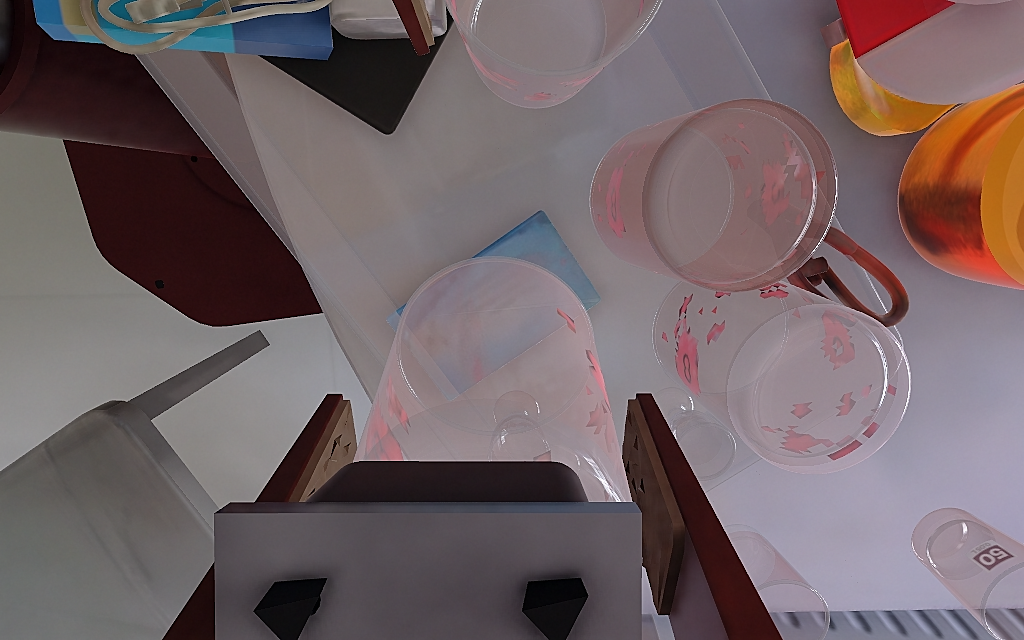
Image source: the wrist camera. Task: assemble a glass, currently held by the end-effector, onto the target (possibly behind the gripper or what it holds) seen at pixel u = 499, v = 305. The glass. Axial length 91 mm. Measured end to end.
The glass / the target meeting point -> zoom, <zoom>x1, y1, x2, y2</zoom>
<zoom>250, 180, 620, 550</zoom>
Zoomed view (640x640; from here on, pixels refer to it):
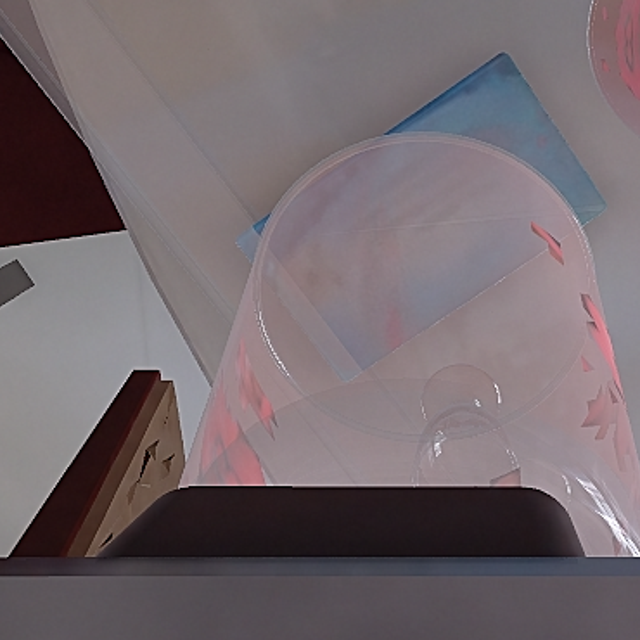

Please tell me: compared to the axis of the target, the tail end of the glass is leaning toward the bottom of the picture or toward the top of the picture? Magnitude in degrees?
Down, 10°

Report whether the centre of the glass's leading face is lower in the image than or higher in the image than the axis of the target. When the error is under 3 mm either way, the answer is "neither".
neither

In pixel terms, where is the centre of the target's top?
(431, 217)

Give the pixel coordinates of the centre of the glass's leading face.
(424, 296)

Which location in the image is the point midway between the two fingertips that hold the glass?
(415, 444)

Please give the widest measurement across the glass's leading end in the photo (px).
343 px

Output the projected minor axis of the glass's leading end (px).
307 px

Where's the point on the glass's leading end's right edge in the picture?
(595, 295)

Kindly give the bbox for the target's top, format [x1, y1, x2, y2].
[250, 47, 612, 374]

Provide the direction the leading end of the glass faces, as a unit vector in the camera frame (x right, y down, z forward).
[-0.01, -0.39, 0.92]

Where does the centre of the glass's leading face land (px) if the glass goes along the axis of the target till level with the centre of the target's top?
(428, 218)

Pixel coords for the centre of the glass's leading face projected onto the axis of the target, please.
(428, 294)

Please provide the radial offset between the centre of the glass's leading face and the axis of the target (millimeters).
1.0 mm
